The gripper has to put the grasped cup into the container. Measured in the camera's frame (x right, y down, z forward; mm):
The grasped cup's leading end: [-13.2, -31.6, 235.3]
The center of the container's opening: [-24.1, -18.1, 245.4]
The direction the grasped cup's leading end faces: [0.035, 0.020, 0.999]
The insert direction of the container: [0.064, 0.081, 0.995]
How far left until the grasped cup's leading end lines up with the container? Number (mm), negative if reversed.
+12

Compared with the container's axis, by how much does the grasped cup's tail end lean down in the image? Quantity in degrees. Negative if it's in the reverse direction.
+3

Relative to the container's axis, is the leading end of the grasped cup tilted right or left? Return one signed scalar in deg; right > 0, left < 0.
-2

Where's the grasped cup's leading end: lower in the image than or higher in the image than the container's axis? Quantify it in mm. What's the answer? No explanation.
Higher, 13 mm
